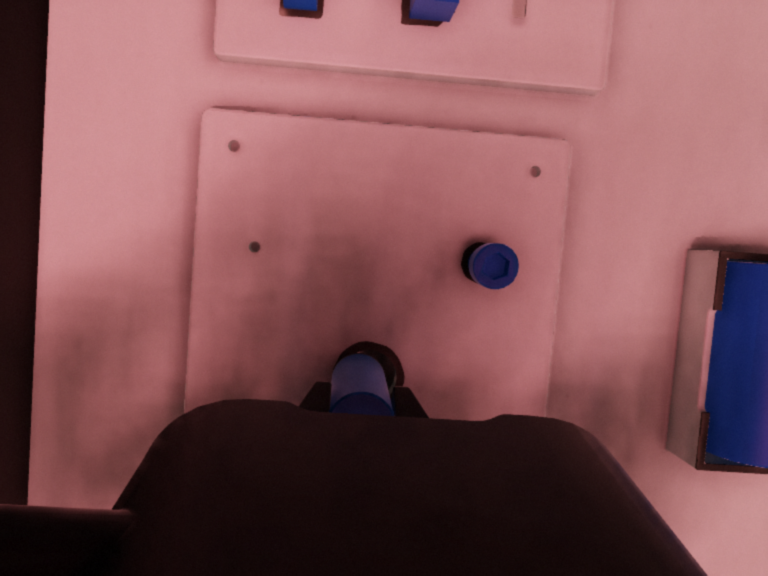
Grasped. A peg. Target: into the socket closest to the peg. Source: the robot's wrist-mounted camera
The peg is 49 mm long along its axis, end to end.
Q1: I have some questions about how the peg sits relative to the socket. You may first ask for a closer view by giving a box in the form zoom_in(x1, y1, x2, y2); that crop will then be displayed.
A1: zoom_in(300, 310, 430, 440)
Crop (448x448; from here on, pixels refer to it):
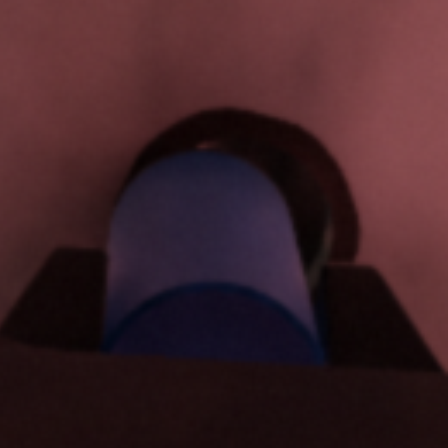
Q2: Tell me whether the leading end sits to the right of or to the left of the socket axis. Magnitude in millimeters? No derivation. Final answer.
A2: Left, 3.1 mm
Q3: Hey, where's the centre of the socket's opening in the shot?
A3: (236, 233)
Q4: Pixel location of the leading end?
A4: (201, 236)
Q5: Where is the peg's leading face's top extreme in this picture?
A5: (200, 146)
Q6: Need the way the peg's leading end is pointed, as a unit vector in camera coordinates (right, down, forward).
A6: [-0.05, -0.09, 1.00]
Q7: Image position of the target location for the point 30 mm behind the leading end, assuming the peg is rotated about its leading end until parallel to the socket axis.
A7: (207, 318)
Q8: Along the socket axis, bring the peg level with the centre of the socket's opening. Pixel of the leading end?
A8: (200, 233)
